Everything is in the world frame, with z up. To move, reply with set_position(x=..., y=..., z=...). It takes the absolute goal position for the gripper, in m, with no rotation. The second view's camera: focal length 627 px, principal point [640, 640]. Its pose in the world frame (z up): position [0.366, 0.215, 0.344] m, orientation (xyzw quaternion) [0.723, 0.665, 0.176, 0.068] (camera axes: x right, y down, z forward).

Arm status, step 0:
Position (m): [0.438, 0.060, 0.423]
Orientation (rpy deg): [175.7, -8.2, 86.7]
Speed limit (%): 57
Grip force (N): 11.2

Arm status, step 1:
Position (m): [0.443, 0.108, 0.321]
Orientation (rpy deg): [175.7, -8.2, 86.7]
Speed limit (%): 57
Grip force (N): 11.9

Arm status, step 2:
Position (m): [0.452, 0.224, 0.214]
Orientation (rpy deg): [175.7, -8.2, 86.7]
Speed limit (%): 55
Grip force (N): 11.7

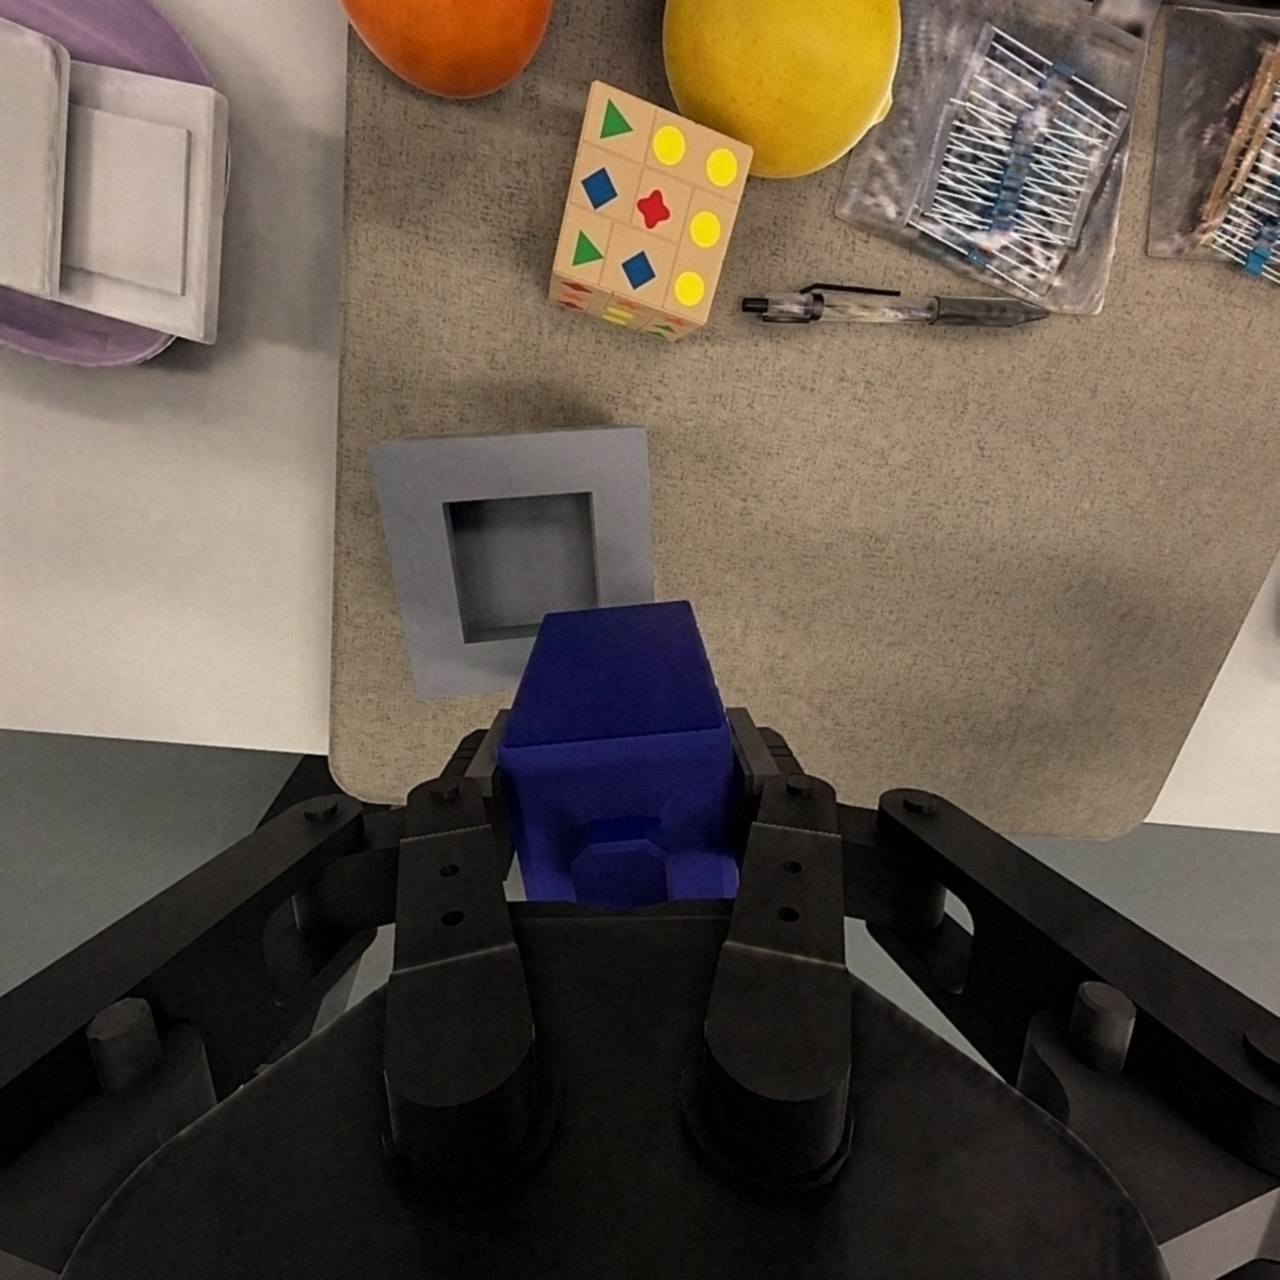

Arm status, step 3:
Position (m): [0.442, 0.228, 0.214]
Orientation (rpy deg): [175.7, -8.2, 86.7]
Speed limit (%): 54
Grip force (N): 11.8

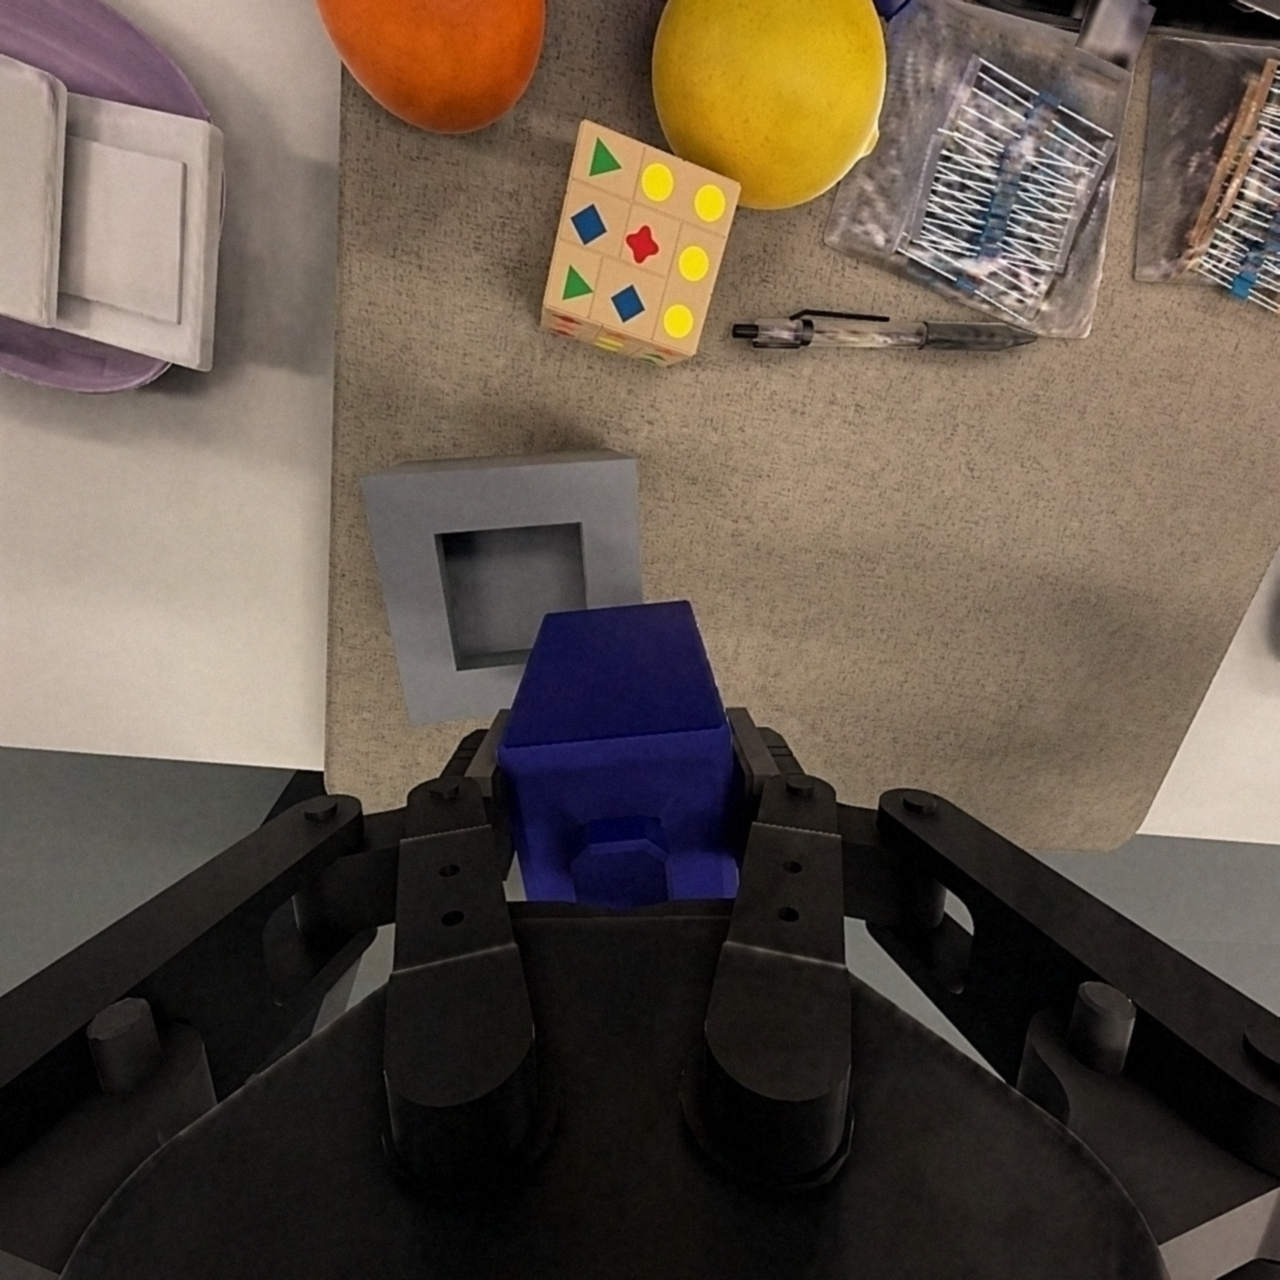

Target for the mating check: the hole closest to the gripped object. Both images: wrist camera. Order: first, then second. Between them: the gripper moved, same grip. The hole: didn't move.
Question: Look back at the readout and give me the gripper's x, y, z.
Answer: [0.442, 0.228, 0.214]

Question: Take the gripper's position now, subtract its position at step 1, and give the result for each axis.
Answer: [-0.001, 0.120, -0.107]

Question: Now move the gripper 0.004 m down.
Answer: set_position(x=0.442, y=0.228, z=0.210)

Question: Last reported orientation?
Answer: [175.7, -8.2, 86.7]
